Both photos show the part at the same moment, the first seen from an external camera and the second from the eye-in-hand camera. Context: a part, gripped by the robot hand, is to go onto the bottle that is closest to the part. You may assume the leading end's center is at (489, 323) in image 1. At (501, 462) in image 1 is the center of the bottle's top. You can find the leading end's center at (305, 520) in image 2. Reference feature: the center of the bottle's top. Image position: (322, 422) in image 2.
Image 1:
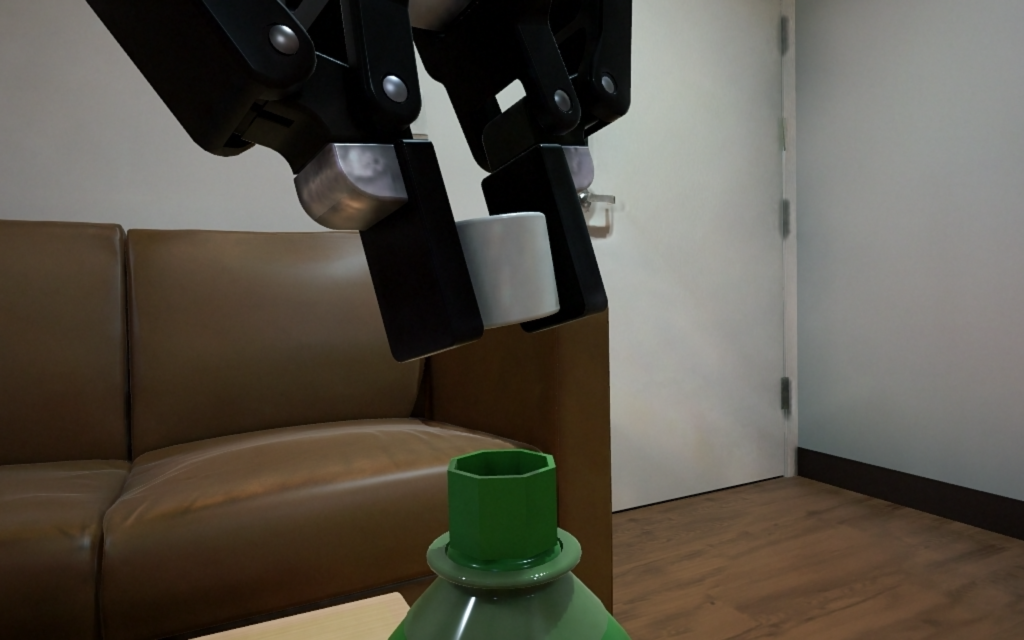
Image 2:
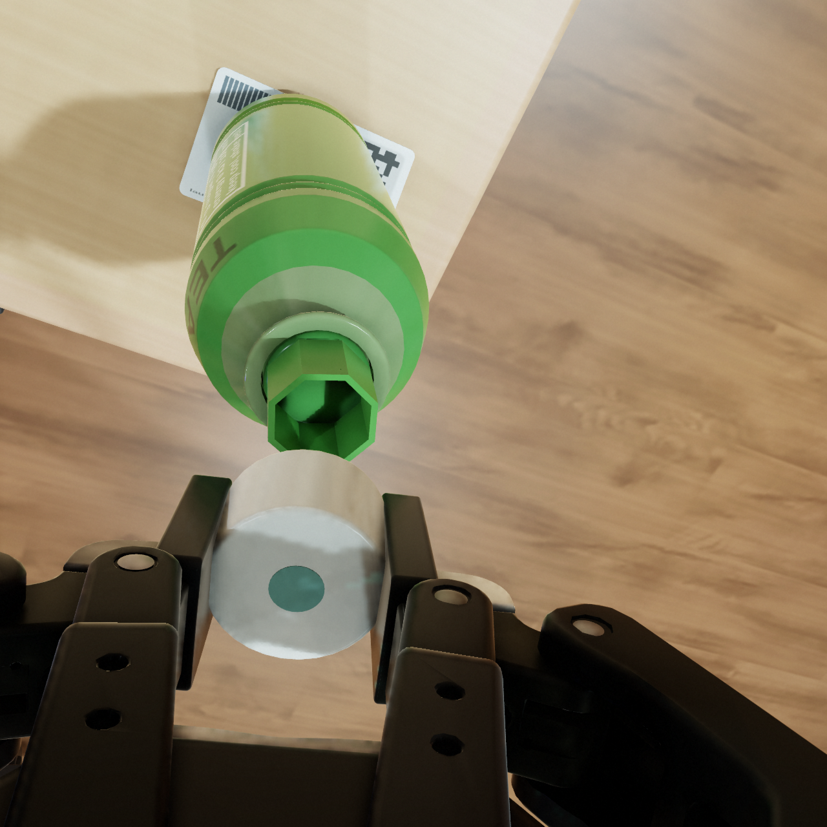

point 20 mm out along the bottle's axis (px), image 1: (499, 371)
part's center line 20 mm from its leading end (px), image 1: (473, 227)
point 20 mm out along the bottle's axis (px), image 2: (329, 475)
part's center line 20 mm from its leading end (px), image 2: (296, 586)
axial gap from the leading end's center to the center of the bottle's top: 3.09 cm
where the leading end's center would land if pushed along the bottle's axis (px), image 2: (298, 432)
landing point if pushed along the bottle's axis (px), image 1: (493, 469)
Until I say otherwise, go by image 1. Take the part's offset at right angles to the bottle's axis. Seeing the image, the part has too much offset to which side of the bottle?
The left
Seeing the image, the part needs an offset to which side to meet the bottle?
The right
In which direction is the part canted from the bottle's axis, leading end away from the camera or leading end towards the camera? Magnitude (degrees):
away, 1 degree
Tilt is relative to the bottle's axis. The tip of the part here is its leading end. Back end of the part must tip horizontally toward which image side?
Right
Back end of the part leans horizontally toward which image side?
Left
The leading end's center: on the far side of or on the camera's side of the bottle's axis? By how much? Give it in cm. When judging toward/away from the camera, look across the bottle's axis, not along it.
camera's side, 0.54 cm
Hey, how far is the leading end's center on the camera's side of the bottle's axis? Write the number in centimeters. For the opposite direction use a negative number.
0.54
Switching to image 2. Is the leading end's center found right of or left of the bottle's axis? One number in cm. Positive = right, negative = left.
-0.53
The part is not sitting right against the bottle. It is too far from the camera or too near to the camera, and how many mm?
Too far from the camera, by 2.0 mm.
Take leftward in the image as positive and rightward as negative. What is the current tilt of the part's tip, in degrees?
-6°
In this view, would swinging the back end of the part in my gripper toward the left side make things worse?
Yes
